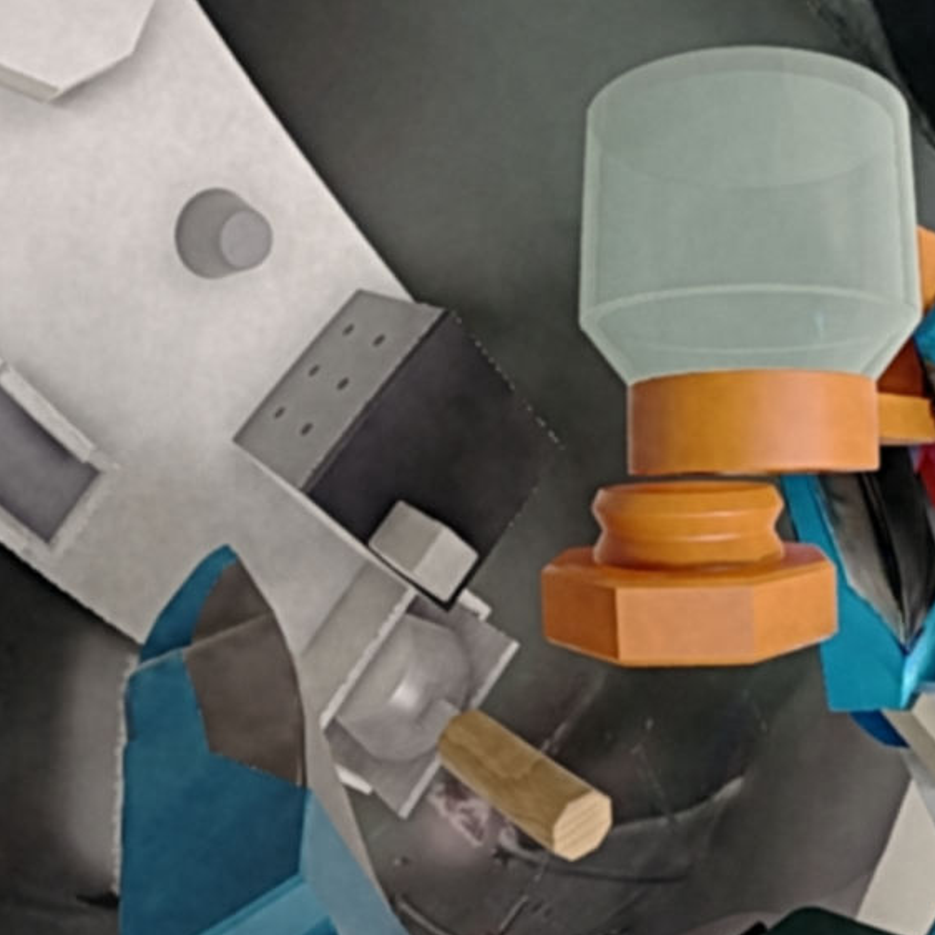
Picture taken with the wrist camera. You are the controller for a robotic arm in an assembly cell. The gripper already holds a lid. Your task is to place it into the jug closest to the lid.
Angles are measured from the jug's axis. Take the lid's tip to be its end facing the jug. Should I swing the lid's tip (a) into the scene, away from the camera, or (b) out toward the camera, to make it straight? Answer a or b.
a

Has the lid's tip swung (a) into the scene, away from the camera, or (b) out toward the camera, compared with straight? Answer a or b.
b

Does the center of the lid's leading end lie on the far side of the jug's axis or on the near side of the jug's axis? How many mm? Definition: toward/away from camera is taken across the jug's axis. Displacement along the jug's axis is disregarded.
Unclear from this view: probably between 14.0 mm to the near side and 12.0 mm to the far side. I'd look again from closer, or from another side.

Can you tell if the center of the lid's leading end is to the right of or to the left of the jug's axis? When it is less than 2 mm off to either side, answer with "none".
left

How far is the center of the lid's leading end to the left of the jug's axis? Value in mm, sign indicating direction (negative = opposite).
10.7
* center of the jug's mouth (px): (753, 472)
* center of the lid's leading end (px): (686, 487)
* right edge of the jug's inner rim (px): (851, 469)
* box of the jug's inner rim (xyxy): [655, 469, 852, 474]
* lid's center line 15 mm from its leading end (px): (689, 580)
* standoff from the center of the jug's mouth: 2.3 mm
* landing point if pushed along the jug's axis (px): (686, 473)
